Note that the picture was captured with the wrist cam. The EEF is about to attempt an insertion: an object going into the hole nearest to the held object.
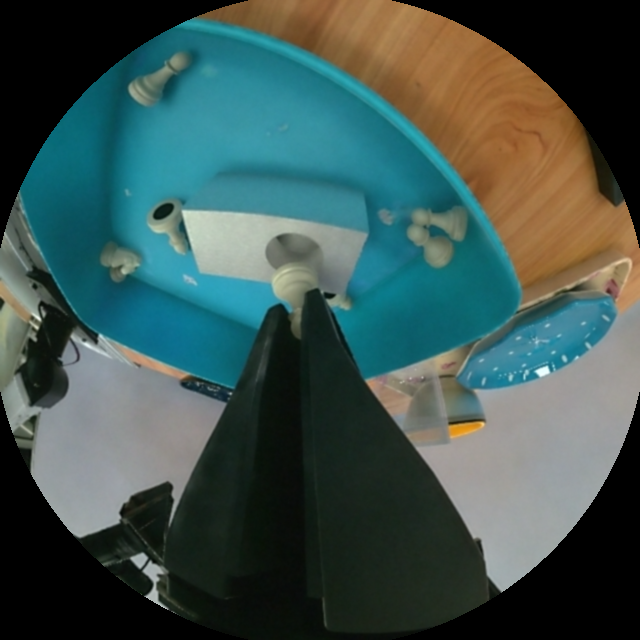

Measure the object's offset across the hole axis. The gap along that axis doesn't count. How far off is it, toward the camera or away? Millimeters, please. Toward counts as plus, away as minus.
-5 mm

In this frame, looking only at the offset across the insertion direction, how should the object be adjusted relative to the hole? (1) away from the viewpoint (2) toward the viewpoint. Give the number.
2

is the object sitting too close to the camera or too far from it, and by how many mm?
too far from the camera, 5 mm

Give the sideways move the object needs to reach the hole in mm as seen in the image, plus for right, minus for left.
-2 mm

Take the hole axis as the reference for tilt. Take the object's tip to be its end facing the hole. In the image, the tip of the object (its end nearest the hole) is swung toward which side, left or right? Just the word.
left

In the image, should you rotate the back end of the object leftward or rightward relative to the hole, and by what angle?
Leftward, 18°
